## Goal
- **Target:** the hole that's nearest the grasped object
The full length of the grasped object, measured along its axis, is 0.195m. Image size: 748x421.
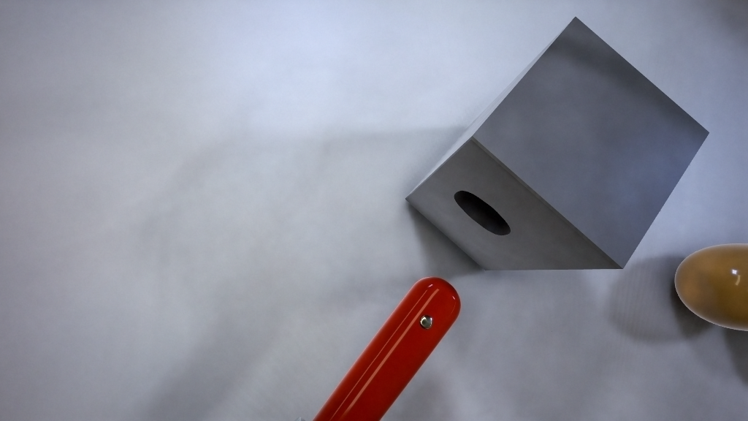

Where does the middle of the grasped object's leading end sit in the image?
(448, 283)

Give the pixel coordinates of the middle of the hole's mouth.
(481, 213)

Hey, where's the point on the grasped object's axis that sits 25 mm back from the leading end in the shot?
(406, 338)

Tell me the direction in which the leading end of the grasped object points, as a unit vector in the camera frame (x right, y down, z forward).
[0.64, -0.73, 0.22]

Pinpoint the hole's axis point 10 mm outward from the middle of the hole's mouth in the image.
(466, 232)

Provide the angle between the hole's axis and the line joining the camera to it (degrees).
66.1°

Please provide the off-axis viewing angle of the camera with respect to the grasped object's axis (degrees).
78.8°

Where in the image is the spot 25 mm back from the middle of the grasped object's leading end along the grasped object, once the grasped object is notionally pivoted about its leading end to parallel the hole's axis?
(406, 338)

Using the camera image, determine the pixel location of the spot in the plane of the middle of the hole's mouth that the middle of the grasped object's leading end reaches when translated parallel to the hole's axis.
(492, 226)

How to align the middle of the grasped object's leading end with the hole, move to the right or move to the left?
Left

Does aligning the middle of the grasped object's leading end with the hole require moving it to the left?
Yes

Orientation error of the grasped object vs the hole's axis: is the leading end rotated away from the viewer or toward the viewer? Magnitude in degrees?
Toward, 0.5°

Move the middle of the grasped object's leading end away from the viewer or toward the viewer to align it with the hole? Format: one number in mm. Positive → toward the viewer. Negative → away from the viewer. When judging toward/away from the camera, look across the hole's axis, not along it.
3.6

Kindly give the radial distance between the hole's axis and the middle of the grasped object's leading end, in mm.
7.3 mm
